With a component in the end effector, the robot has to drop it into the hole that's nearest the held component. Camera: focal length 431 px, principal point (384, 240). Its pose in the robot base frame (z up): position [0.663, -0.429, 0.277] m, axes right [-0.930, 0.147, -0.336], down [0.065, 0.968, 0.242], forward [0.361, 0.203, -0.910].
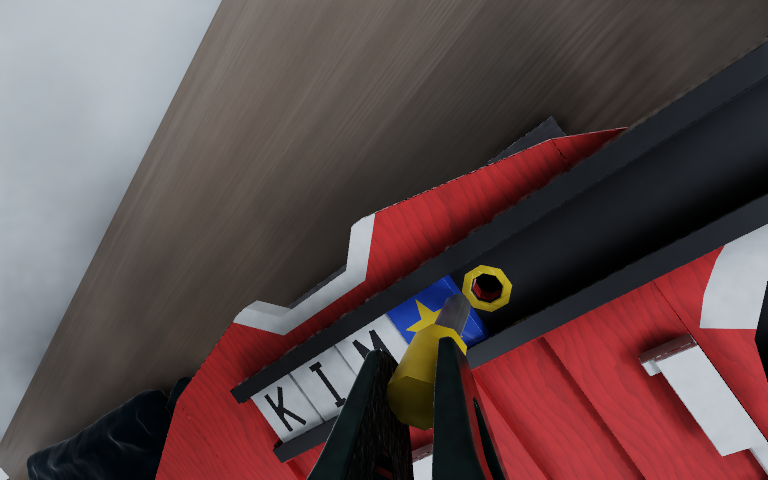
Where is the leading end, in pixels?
(459, 302)
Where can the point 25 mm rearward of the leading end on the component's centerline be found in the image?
(443, 338)
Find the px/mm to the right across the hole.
2.7
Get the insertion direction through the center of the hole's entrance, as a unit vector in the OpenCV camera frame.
[0.34, -0.24, 0.91]
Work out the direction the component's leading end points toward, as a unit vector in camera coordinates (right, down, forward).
[0.36, -0.34, 0.87]
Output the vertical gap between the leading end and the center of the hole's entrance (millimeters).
11 mm
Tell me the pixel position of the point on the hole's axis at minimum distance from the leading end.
(482, 299)
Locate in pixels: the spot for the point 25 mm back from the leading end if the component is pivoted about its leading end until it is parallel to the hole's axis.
(445, 331)
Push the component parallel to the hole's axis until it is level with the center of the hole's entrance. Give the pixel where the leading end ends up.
(464, 291)
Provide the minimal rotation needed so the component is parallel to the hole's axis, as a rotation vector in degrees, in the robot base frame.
[6, -2, 0]
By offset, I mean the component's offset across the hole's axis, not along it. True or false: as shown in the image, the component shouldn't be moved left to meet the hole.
True
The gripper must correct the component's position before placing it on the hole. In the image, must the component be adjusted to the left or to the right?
To the right
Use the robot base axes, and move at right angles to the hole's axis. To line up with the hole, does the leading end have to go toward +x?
No
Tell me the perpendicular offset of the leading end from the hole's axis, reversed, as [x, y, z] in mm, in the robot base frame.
[-8.6, -1.0, 0.0]
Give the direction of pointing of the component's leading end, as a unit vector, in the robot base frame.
[-0.04, -0.10, -0.99]
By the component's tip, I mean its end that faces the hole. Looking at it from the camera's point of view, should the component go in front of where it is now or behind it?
front
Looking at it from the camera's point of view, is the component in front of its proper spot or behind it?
behind
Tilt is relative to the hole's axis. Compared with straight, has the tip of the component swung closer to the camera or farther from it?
closer
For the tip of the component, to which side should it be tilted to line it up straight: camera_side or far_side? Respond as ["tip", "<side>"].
["tip", "far_side"]
